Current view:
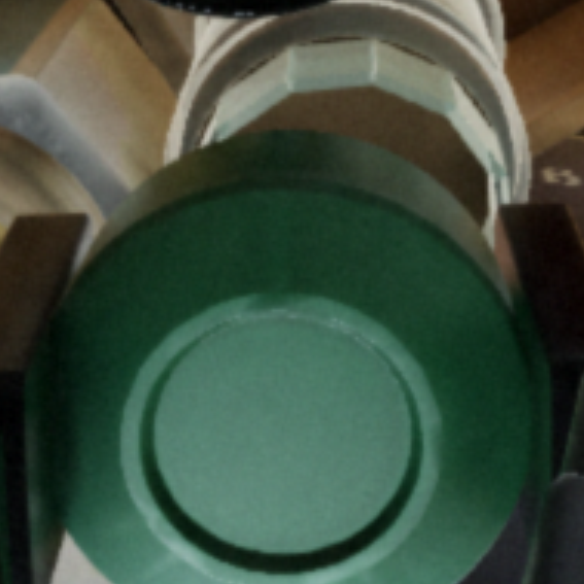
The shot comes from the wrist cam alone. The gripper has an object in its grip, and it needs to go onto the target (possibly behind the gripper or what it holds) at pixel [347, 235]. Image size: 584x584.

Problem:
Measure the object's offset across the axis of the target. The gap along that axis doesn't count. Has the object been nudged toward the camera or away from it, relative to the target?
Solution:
Away from it
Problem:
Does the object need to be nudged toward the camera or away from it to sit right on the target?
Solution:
Toward it
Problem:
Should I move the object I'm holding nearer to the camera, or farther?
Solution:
I should move it nearer.
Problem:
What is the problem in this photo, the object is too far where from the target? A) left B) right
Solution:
A
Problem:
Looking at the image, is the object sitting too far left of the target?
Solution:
Yes
